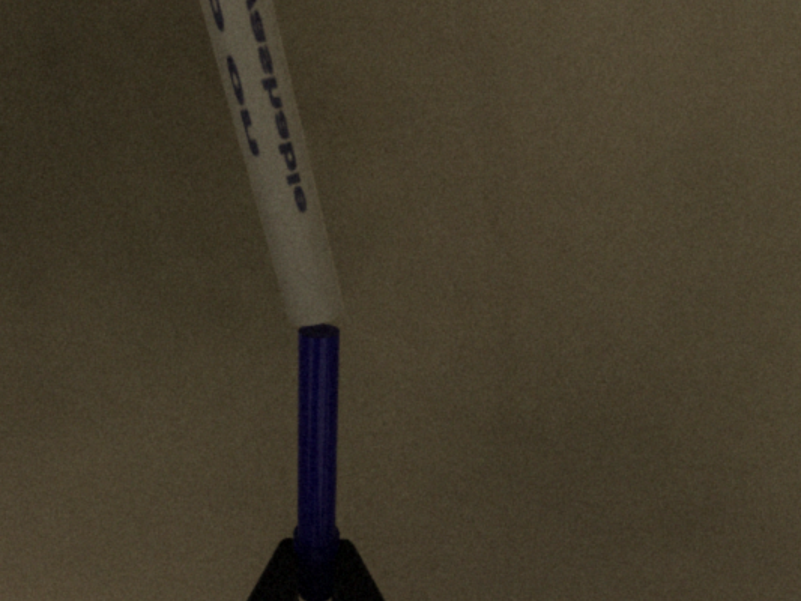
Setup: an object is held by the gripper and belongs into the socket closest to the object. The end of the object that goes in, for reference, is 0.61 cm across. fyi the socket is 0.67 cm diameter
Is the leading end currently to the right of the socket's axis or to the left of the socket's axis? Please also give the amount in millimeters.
0.3 mm left
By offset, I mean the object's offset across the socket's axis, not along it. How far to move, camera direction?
1.5 mm away from the camera.
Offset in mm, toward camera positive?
1.5 mm
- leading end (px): [318, 330]
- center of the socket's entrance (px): [316, 313]
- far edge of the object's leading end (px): [317, 323]
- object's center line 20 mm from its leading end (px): [317, 449]
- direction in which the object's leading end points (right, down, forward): [0.01, -0.93, -0.38]
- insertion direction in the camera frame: [-0.24, -0.89, -0.39]
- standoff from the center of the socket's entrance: 2.0 mm
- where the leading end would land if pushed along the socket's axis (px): [315, 318]
